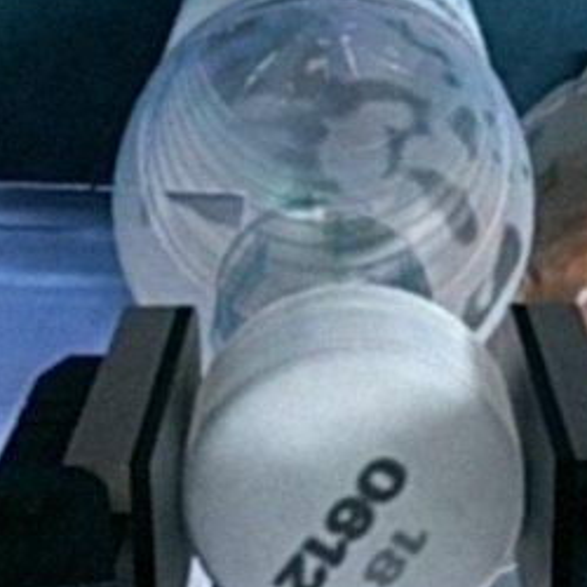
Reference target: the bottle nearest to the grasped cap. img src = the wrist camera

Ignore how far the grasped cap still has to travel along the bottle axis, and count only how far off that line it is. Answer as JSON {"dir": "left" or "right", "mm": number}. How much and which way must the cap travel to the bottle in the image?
{"dir": "left", "mm": 3}
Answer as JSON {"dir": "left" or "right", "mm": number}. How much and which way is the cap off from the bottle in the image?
{"dir": "right", "mm": 3}
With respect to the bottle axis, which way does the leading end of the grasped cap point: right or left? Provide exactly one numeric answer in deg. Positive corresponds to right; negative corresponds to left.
0
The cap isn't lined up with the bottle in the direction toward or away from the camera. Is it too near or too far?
Too near
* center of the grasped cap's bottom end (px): [352, 423]
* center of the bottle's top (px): [322, 355]
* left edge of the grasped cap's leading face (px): [195, 424]
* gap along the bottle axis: 23 mm
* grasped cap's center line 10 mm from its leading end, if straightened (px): [354, 475]
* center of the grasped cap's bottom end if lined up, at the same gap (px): [320, 460]
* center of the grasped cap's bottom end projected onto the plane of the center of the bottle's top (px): [350, 322]
